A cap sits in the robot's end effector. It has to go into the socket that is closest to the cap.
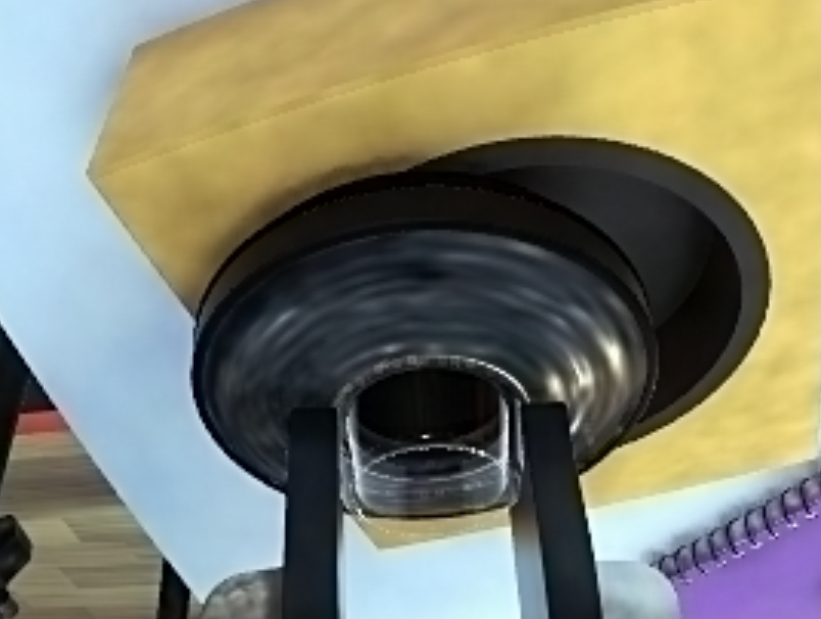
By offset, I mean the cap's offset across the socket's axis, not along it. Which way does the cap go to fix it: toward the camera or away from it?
Away from the camera, 6.8 mm.

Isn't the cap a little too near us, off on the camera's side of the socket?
Yes

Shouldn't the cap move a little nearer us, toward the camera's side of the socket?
No

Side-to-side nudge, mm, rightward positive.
19.3 mm

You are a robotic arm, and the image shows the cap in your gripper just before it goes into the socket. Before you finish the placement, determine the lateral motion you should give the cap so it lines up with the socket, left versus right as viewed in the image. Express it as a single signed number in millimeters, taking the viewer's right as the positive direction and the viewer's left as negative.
+19.3 mm

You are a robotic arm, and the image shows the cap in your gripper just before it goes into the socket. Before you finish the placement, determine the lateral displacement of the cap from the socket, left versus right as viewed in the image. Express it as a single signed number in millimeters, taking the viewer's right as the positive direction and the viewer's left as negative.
-19.3 mm

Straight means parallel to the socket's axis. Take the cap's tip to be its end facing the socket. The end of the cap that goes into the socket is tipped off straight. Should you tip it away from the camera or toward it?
toward
